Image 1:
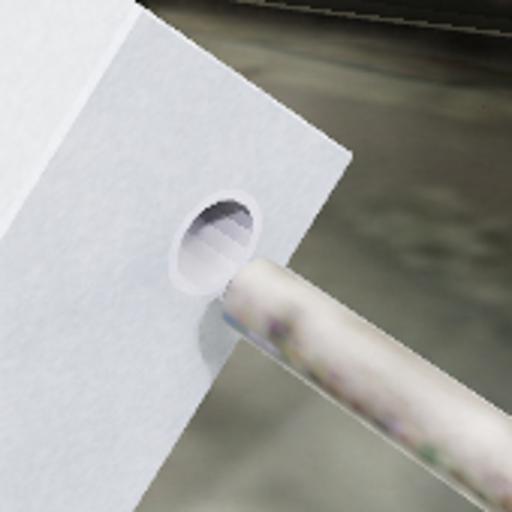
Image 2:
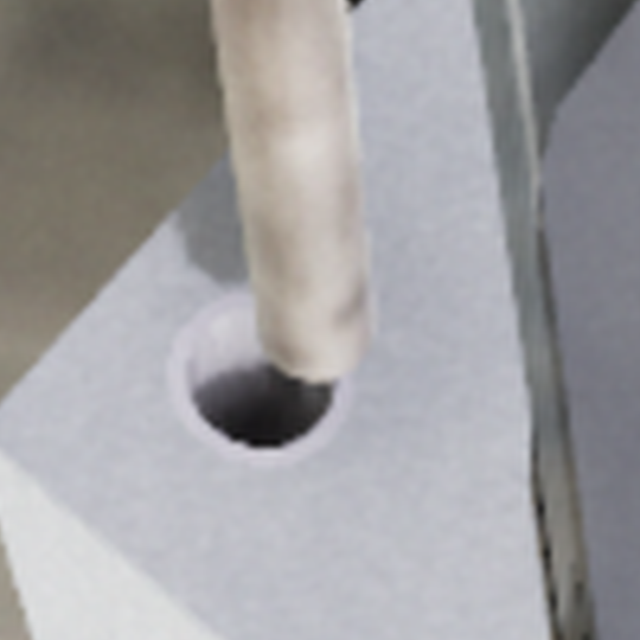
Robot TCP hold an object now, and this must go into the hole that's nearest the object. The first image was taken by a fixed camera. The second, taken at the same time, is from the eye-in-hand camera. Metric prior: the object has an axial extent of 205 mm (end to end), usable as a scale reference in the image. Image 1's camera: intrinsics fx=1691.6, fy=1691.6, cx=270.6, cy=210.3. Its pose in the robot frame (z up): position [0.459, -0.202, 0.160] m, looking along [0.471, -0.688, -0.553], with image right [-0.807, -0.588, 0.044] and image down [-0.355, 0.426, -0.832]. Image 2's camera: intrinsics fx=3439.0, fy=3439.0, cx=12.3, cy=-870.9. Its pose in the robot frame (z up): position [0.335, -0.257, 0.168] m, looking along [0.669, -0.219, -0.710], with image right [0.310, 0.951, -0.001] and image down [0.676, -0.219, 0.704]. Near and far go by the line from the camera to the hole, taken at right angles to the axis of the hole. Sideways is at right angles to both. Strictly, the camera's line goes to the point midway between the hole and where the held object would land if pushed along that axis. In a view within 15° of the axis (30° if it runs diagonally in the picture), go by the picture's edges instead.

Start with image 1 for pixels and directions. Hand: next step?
Move the object 2.0 mm up in the image and 3.7 mm away from the camera. Then push it straight in.
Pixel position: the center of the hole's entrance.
(215, 243)
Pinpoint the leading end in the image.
(245, 289)
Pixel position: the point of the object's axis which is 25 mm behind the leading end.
(456, 433)
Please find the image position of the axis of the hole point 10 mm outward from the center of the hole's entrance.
(289, 292)
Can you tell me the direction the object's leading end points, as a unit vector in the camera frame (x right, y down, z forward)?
[-0.68, -0.44, 0.59]
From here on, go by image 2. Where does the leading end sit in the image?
(317, 330)
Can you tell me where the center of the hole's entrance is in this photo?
(260, 376)
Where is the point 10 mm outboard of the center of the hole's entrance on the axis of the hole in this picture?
(248, 302)
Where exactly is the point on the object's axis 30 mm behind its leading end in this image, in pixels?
(280, 72)
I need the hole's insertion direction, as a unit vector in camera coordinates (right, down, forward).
[0.12, 0.70, 0.70]
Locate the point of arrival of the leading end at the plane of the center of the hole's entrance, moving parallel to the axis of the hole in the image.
(325, 393)
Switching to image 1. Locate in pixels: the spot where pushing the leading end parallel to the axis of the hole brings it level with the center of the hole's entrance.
(183, 247)
